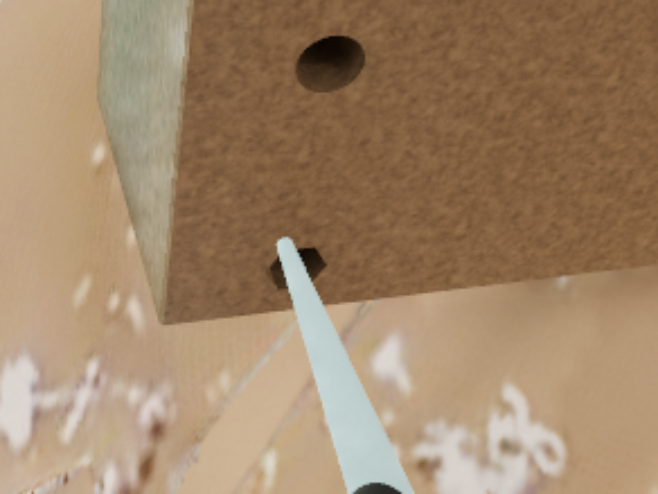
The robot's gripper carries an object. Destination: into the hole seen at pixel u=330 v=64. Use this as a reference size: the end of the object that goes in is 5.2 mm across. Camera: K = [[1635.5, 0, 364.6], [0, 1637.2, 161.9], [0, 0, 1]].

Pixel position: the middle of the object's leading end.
(284, 243)
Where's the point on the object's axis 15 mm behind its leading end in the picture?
(332, 369)
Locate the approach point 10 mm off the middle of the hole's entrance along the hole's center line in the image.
(361, 135)
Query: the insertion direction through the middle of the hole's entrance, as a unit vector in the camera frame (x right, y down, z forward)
[-0.29, -0.67, 0.69]
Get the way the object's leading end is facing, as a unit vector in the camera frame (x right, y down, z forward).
[-0.30, -0.65, 0.70]
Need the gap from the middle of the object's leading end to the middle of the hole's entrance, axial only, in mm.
14.3
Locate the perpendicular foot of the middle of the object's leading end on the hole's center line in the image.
(376, 168)
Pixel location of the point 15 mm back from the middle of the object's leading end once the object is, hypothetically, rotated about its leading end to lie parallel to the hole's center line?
(331, 372)
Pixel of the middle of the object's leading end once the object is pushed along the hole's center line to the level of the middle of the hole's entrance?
(245, 136)
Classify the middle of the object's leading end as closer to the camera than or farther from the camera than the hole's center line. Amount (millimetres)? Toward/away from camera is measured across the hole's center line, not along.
4.5 mm farther
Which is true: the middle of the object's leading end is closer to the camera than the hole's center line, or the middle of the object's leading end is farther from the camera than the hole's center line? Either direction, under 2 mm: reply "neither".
Farther
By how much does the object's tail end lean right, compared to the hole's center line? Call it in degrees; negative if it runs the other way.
1
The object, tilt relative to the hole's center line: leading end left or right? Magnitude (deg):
1° left
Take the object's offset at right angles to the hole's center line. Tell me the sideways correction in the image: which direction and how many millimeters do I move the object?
Right, 9.9 mm
